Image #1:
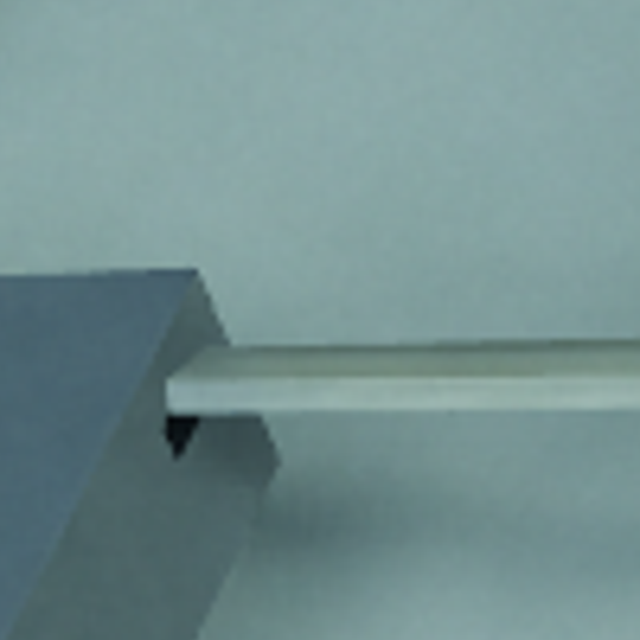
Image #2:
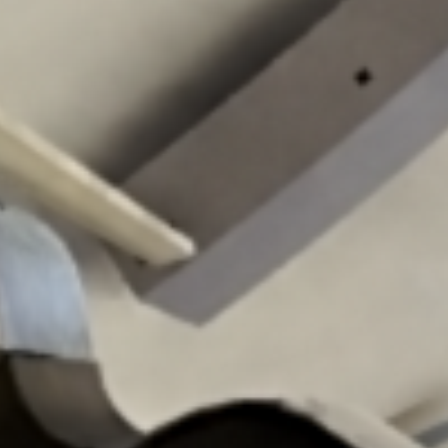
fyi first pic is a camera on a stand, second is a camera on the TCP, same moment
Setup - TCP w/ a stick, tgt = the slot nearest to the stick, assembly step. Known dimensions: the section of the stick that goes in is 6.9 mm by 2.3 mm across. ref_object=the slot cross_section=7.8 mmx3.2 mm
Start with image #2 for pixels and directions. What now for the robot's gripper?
Turn the stick 21° anticlockwise, as seen from its tail end. Move the stick 3 mm to the left and 3 mm toward the top of the picture. Then slide it straight in.

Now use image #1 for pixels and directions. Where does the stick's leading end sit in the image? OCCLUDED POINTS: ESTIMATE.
(188, 380)

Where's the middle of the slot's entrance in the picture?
(190, 405)

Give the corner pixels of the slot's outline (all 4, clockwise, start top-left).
(202, 348), (217, 383), (178, 463), (162, 427)

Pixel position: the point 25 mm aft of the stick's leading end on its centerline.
(546, 376)

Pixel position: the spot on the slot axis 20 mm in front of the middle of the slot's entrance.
(469, 400)

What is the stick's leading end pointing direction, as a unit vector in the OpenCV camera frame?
[-0.85, -0.01, 0.53]

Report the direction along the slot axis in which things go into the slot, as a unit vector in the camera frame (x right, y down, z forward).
[-0.85, 0.00, 0.52]

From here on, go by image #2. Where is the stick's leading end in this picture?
(173, 254)

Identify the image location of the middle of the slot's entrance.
(156, 244)

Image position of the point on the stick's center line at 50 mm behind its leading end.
(78, 190)

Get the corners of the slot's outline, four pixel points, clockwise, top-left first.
(130, 251), (171, 220), (182, 236), (141, 267)

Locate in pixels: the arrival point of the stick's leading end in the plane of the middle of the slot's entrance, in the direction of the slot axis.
(175, 255)

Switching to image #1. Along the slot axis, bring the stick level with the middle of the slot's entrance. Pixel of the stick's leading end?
(164, 380)

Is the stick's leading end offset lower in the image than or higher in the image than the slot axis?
higher

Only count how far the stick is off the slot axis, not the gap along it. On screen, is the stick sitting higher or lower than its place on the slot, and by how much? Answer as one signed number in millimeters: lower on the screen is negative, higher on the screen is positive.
+2 mm

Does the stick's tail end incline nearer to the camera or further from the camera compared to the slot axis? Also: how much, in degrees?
0°
